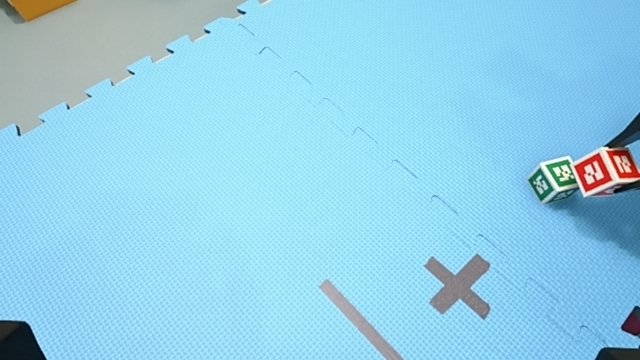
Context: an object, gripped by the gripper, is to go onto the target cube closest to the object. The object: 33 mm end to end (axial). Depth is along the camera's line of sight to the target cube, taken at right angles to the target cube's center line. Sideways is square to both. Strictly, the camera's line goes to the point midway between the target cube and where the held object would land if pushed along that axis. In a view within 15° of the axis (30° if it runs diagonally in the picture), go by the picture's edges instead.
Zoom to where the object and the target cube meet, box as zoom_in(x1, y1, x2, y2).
zoom_in(480, 110, 640, 270)
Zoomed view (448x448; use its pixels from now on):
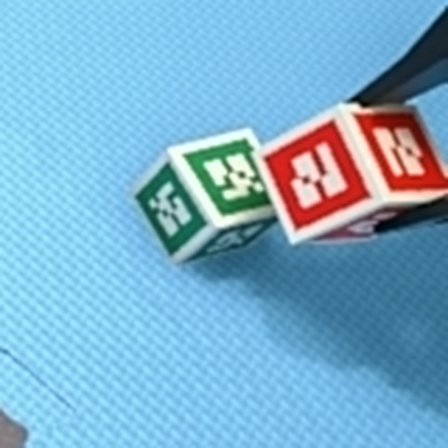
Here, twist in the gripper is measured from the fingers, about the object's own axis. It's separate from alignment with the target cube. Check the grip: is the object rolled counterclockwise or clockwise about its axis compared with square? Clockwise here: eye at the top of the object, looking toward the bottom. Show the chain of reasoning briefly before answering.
Across its bottom, its midline runs from (287, 151) to (328, 243)
Square in the fingers, that would run from (282, 152) to (333, 242)
So it's rolled about 8° clockwise
So: clockwise
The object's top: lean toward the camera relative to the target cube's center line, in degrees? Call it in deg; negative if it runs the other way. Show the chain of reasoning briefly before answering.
Bottom at (307, 196)
30 mm back along its center line: (393, 155)
If it were straight, that would be at (367, 148)
The difference has a component of 13.7 px away from the camera
At about 2.55 px/mm, that's 13.7 / 2.55 = 5.4 mm
Its top leans asin(5.4 / 30) = 10° that way, so its bottom points toward the camera
So: -10
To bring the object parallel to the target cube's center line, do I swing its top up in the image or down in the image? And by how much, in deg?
12 degrees up
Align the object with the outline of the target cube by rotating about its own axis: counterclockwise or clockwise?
counterclockwise
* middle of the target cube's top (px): (234, 176)
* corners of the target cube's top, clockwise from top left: (167, 148), (249, 127), (302, 205), (218, 228)
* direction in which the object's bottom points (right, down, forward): [-0.28, 0.41, 0.87]
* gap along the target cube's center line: 20.0 mm
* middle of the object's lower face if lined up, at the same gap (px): (266, 146)
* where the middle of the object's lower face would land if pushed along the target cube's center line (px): (272, 225)
